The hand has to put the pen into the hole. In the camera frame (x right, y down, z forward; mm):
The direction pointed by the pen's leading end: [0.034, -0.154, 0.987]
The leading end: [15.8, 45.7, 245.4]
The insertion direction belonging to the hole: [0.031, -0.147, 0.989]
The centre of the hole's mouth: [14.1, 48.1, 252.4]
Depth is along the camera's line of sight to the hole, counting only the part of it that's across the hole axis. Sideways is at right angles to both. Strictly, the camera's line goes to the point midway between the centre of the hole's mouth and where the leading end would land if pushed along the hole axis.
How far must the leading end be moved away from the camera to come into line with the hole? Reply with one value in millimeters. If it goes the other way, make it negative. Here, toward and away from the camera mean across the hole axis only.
3
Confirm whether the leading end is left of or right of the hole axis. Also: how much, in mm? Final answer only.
2 mm right
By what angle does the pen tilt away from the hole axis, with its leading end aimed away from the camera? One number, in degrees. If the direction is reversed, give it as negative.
0
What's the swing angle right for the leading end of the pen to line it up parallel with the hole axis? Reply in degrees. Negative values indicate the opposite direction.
0
